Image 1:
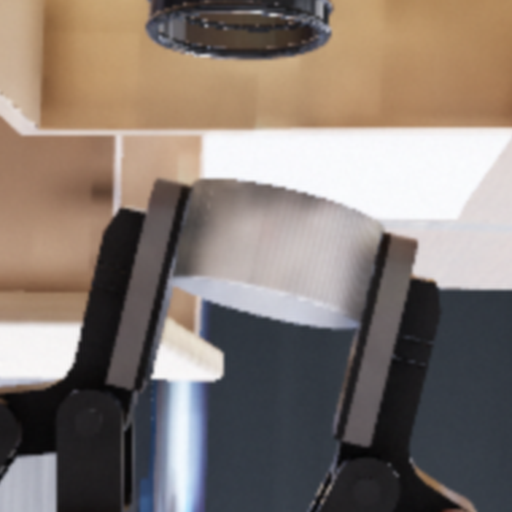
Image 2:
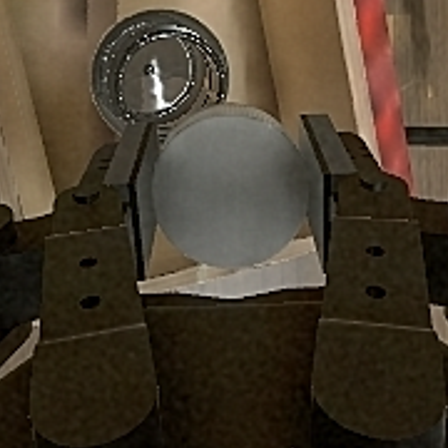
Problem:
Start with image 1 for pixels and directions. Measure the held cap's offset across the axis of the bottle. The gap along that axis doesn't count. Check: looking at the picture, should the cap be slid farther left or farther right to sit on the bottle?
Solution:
Farther left
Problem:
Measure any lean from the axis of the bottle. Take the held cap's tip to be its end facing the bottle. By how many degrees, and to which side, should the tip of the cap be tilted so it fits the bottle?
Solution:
12° to the left
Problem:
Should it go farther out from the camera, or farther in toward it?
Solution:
Farther in toward the camera, 20.9 mm.
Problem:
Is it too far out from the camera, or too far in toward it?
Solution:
Too far out from the camera, 20.9 mm.
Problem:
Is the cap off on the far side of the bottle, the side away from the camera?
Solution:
Yes
